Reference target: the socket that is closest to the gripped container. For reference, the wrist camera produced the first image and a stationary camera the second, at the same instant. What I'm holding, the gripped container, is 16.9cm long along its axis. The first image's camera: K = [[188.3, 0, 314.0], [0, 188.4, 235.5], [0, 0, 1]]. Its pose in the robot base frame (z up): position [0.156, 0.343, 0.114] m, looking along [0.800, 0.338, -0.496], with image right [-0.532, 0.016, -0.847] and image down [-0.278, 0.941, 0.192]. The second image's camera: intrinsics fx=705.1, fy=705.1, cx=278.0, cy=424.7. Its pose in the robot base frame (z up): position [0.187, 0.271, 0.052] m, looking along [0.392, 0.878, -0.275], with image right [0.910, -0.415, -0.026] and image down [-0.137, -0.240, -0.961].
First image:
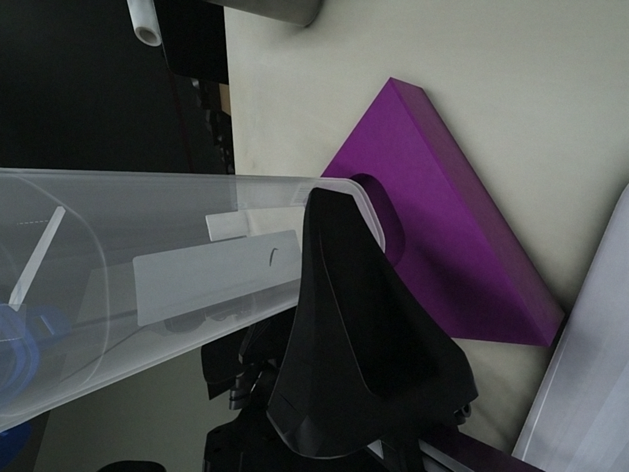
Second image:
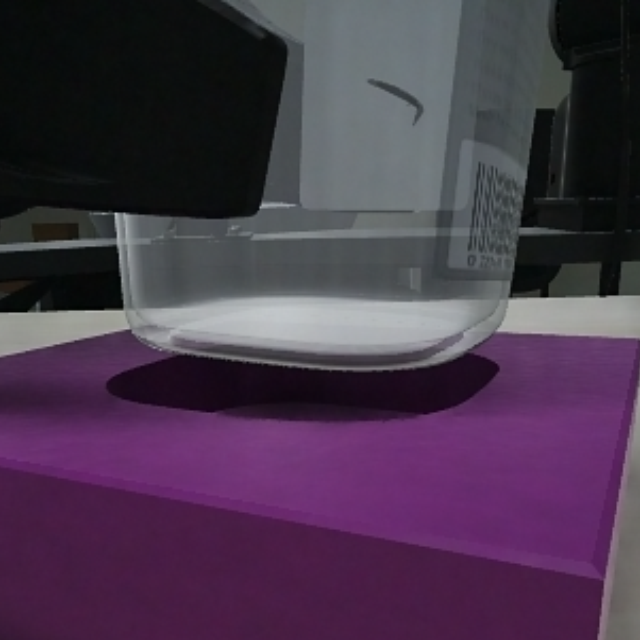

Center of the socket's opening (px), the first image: (357, 228)
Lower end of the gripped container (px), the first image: (347, 231)
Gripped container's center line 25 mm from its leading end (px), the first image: (314, 237)
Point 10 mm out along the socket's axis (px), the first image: (345, 231)
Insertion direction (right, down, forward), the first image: [0.85, -0.19, 0.50]
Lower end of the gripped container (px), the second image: (319, 336)
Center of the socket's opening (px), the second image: (306, 370)
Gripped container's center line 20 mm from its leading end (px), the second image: (321, 220)
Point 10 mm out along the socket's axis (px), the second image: (306, 313)
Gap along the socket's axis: 5.5 mm
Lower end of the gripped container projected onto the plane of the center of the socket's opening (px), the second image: (319, 366)
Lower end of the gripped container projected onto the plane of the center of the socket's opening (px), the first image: (353, 230)

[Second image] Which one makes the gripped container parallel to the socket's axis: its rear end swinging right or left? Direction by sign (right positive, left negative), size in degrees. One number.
-2

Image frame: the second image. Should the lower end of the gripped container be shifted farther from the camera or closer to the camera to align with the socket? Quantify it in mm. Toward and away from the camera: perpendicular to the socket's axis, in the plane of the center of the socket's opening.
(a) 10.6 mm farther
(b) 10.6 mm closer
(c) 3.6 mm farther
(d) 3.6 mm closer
d

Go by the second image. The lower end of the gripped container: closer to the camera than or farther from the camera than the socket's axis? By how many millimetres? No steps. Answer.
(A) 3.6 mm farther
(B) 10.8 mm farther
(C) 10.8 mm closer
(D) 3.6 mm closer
A

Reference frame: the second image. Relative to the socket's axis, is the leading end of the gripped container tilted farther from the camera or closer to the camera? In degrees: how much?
1 degree farther
